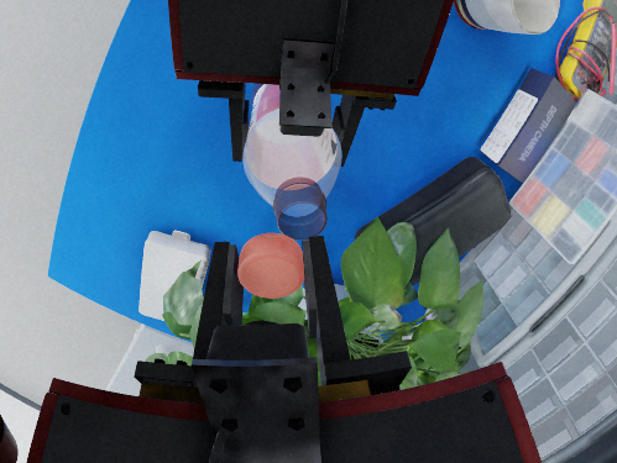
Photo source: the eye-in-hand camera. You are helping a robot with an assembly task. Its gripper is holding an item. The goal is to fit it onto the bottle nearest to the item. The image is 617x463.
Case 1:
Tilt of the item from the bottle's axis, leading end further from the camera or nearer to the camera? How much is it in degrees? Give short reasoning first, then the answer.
If it were straight, the item would be seen about 43° from end-on
It's seen about 41° from end-on
Its rear end leans 43 - 41 = 2° nearer to the camera, so its leading end points further from the camera
So: 2° further
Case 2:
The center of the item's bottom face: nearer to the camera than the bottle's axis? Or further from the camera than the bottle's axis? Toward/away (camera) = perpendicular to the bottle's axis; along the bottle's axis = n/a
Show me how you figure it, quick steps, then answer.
Leading end at (271, 256), bottle at (302, 221)
Gap along the axis ≈ 15.2 mm
Pushed straight on, it lands at (271, 236)
Its miss has a component of 12.6 px further from the camera
Scale that way ≈ 1.55 px/mm
Offset = 12.6 / 1.55 = 8.1 mm
So: further
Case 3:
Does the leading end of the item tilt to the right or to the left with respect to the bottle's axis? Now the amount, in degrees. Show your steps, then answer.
Leading end at (271, 256)
10 mm back along its center line: (271, 271)
If it were straight, that would be at (271, 271)
The difference has a component of 0.2 px to the left
At about 2.24 px/mm, that's 0.2 / 2.24 = 0.1 mm
Its rear end leans asin(0.1 / 10) = 1° that way, so its leading end points to the right
So: 1° right
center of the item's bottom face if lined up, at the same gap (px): (305, 241)
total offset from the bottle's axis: 18.0 mm
